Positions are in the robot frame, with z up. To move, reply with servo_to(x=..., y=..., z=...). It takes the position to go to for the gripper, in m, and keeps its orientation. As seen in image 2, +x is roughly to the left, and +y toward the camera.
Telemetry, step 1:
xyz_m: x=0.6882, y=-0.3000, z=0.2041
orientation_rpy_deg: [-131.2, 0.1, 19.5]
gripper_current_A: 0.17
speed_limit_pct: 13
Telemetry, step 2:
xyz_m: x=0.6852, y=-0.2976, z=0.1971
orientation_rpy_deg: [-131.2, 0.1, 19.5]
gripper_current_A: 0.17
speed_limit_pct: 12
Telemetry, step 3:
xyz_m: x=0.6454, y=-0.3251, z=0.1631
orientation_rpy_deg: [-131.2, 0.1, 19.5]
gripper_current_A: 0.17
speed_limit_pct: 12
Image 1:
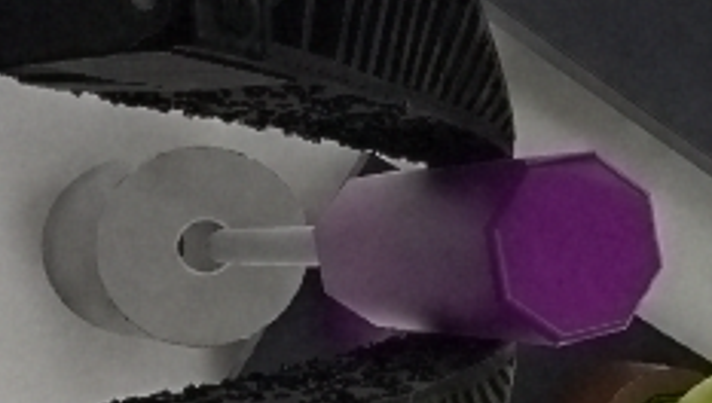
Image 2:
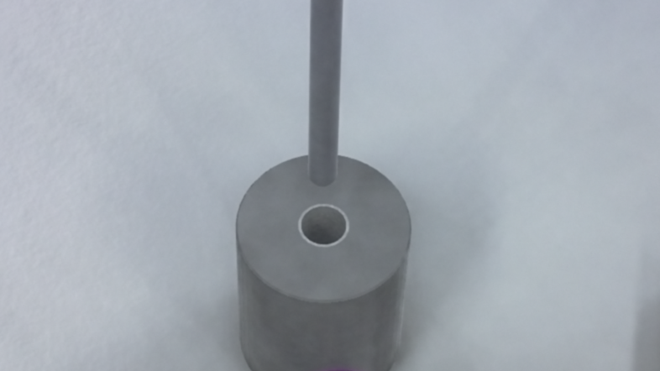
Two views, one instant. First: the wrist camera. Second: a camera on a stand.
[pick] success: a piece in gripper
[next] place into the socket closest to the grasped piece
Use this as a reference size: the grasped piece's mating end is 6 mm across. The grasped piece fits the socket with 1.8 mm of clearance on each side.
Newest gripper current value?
0.17 A
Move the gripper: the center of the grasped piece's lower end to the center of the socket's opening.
servo_to(x=0.6449, y=-0.3236, z=0.1471)
